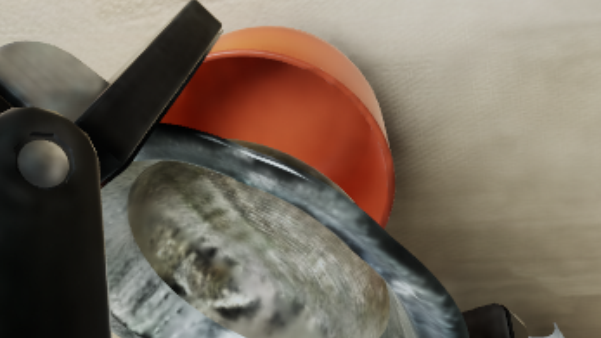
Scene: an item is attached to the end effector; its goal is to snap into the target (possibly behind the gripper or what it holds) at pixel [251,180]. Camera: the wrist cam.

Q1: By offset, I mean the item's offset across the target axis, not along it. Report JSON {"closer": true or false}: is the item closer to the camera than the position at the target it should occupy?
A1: {"closer": true}
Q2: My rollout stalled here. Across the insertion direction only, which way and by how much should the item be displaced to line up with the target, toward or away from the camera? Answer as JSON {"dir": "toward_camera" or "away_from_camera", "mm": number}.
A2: {"dir": "away_from_camera", "mm": 3.2}
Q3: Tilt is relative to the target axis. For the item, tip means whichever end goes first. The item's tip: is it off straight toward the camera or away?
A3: Toward, by 15°.
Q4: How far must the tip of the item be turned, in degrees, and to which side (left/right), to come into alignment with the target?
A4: 8 degrees, left
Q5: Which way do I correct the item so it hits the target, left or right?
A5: left
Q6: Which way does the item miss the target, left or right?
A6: right
